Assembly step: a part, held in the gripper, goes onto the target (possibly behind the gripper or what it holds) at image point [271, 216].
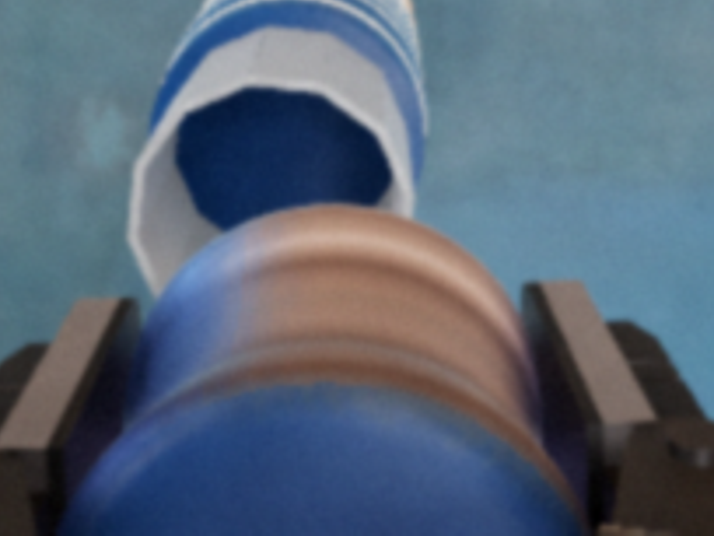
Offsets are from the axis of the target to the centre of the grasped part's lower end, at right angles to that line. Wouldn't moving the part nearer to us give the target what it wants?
Yes
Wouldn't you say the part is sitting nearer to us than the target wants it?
No
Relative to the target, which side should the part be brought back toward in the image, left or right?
Left
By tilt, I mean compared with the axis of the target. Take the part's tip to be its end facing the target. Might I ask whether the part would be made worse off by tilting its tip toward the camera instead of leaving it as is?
Yes
